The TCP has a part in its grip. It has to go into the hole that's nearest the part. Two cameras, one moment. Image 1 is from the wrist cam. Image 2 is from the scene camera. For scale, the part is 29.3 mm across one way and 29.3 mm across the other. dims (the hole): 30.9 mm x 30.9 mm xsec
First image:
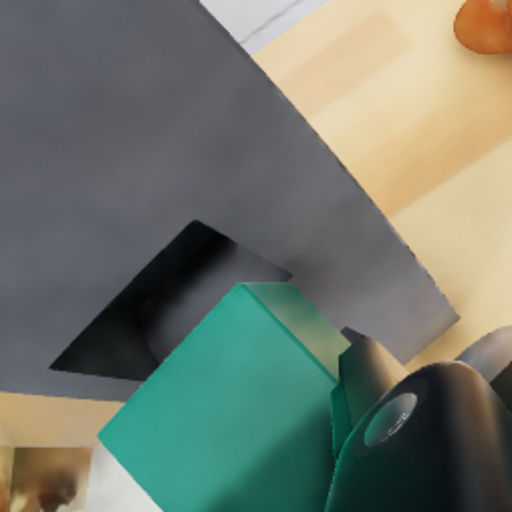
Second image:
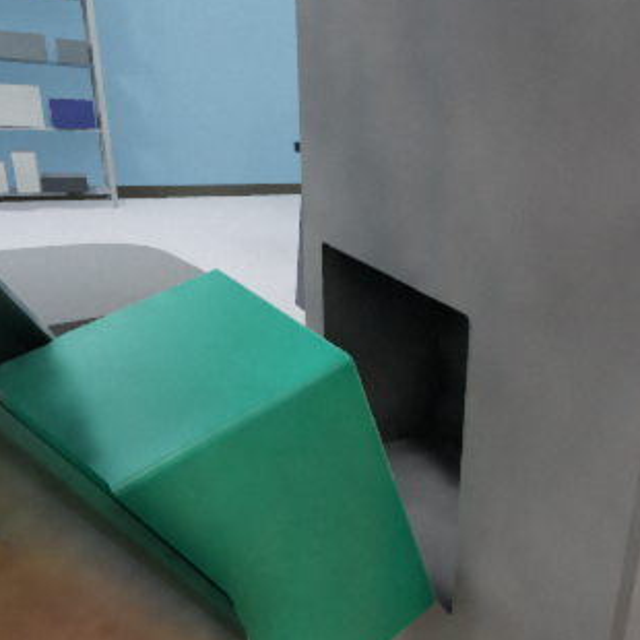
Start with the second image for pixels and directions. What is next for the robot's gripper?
Swing the part's back end 18° toward the top of the picture and 5° to the near side, pivoting on its leading end. Then push it straight in.
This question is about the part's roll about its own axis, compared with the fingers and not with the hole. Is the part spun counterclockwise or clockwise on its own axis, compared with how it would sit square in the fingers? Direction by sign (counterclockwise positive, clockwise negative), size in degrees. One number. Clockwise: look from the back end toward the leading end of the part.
-1
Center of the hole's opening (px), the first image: [179, 318]
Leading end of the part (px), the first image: [201, 350]
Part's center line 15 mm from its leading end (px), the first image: [270, 424]
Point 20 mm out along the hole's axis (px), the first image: [245, 425]
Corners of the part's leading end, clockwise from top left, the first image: [238, 279], [289, 280], [177, 396], [93, 436]
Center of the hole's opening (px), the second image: [379, 409]
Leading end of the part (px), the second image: [322, 424]
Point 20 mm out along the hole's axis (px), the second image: [180, 459]
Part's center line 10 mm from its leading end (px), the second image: [230, 481]
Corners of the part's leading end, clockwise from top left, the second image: [217, 265], [354, 353], [439, 602], [304, 462]
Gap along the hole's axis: 7 mm
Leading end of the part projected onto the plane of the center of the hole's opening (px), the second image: [380, 409]
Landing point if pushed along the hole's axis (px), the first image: [180, 316]
